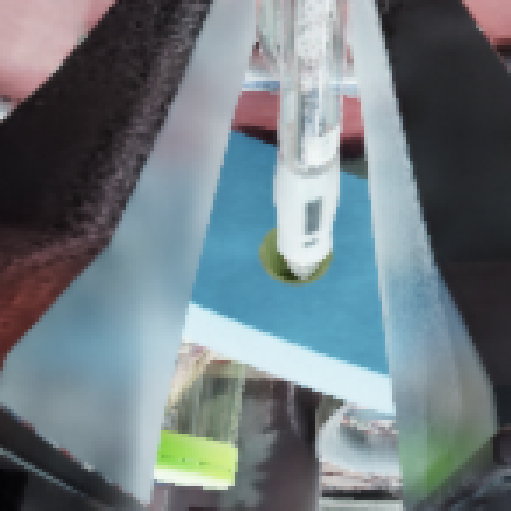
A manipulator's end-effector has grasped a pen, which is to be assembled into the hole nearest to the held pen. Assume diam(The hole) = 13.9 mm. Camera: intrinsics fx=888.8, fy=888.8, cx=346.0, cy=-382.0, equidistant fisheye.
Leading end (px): (302, 272)
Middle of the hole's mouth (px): (295, 253)
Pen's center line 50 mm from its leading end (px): (306, 171)
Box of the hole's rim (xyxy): [264, 226, 326, 280]

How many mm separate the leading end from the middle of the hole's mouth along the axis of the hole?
Can't tell exactly at this size: about 0 to 18 mm. A closer look would settle it.
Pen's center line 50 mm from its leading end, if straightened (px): (310, 190)
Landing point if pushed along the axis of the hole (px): (301, 281)

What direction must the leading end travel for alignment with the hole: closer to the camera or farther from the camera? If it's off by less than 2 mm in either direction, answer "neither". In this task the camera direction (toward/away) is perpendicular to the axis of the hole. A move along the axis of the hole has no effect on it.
Farther

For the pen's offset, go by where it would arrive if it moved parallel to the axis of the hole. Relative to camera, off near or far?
Near

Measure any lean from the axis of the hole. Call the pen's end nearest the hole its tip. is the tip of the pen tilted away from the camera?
no

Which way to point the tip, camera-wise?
Away from the camera.
